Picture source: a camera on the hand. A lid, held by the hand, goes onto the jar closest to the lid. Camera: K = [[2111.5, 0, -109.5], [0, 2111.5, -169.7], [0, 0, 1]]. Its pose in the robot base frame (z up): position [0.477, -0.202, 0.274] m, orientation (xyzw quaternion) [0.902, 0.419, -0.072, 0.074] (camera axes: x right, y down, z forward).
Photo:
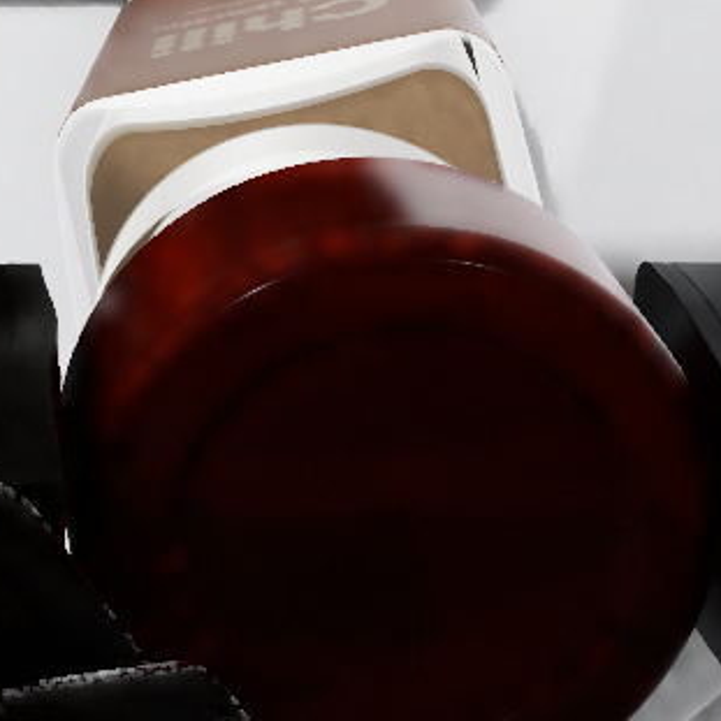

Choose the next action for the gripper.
Swing the lid's rear end 10 degrees to the left and 8 degrees nearer to the camera, pivoting on its leading end. Move the lid 2.4 mm to the left and 0.7 mm further from the camera. Then guide it straight on.

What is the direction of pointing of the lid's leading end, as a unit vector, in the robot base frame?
[-0.21, -0.06, -0.98]

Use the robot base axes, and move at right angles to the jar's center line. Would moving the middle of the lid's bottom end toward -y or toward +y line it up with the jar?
-y
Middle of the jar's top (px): (320, 400)
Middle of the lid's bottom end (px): (354, 435)
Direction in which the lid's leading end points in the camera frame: [0.02, -0.19, 0.98]

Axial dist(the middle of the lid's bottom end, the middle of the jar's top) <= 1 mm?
No
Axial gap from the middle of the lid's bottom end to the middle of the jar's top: 9.6 mm
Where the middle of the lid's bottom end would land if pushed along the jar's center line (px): (351, 392)
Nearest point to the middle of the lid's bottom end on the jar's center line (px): (321, 444)
